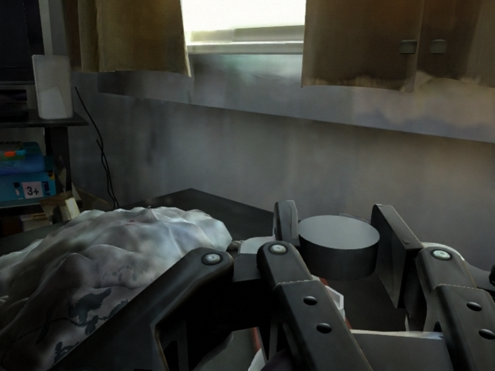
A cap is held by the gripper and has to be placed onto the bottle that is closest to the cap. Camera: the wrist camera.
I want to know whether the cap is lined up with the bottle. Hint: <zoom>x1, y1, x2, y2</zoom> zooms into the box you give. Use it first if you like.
<zoom>240, 171, 440, 371</zoom>
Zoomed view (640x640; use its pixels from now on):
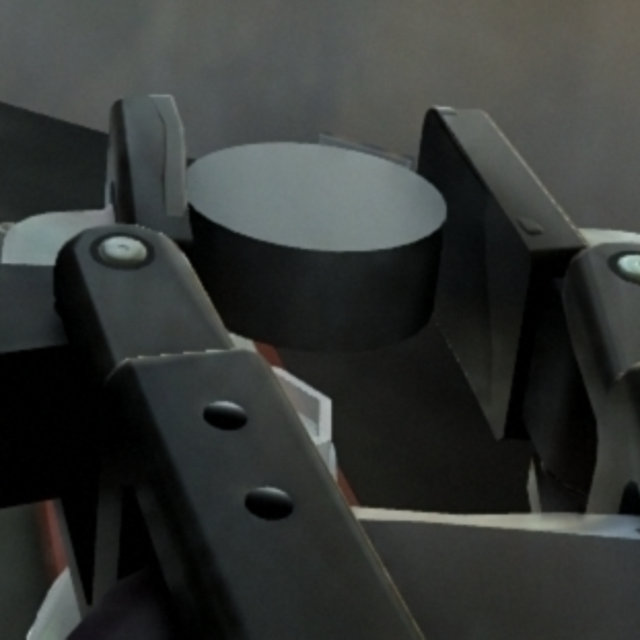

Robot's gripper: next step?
Swing the cap's top 3° farther from the camera, pivoting on its leading end. Shift the cap 6.3 mm left and 6.6 mm farther from the camera. Then push it straight on.
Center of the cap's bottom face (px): [302, 286]
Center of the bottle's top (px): [238, 406]
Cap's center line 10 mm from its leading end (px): [310, 208]
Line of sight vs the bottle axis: 60°
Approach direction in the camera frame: [-0.03, 0.96, 0.27]
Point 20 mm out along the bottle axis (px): [250, 260]
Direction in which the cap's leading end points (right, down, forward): [-0.02, 0.95, 0.32]
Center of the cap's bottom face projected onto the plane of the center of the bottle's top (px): [287, 441]
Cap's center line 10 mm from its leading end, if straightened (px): [310, 206]
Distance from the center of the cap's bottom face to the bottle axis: 9.1 mm
